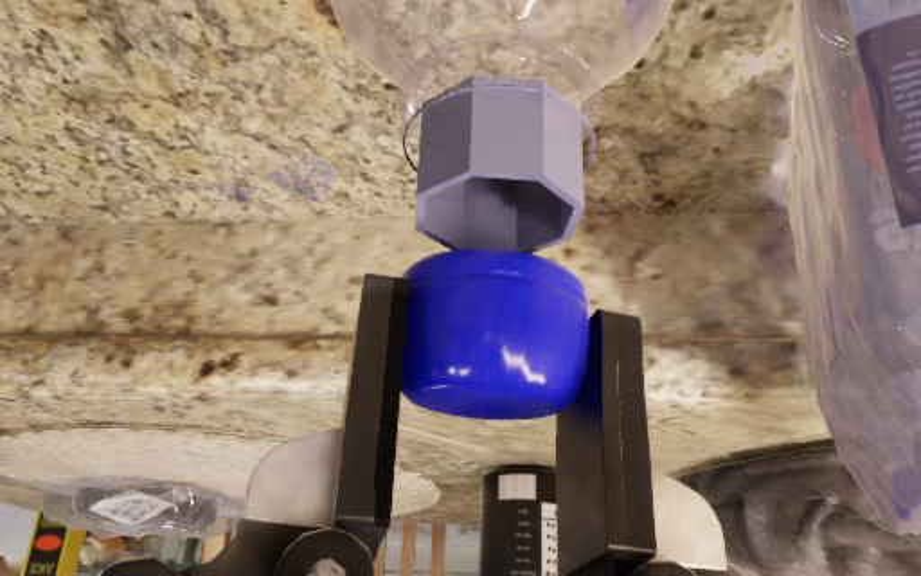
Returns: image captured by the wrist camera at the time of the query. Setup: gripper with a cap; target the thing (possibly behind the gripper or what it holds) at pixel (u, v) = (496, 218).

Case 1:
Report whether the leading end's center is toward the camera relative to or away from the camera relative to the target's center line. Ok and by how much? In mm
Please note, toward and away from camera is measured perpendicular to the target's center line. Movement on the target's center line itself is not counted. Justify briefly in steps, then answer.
Leading end at [492, 284], target at [496, 218]
Gap along the axis ≈ 4.0 mm
Pushed straight on, it lands at [493, 263]
Its miss has a component of 44.3 px away from the camera
Scale that way ≈ 2.98 px/mm
Offset = 44.3 / 2.98 = 14.9 mm
So: Away, 14.9 mm

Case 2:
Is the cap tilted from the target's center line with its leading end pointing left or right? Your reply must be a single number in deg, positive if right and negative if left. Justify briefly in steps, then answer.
Leading end at [492, 284]
20 mm back along its center line: [485, 401]
If it were straight, that would be at [489, 399]
The difference has a component of 4.8 px left
At about 6.36 px/mm, that's 4.8 / 6.36 = 0.8 mm
Its rear end leans asin(0.8 / 20) = 2° that way, so its leading end points right
So: 2

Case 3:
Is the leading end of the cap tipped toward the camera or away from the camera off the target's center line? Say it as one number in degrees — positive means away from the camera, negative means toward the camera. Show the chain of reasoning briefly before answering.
Leading end at [492, 284]
20 mm back along its center line: [485, 401]
If it were straight, that would be at [489, 399]
The difference has a component of 2.5 px away from the camera
At about 1.85 px/mm, that's 2.5 / 1.85 = 1.4 mm
Its rear end leans asin(1.4 / 20) = 4° that way, so its leading end points toward the camera
So: -4

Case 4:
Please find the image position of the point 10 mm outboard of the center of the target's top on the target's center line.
[495, 278]

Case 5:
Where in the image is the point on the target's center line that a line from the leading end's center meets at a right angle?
[496, 241]

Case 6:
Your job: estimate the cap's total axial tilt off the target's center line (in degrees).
5 degrees
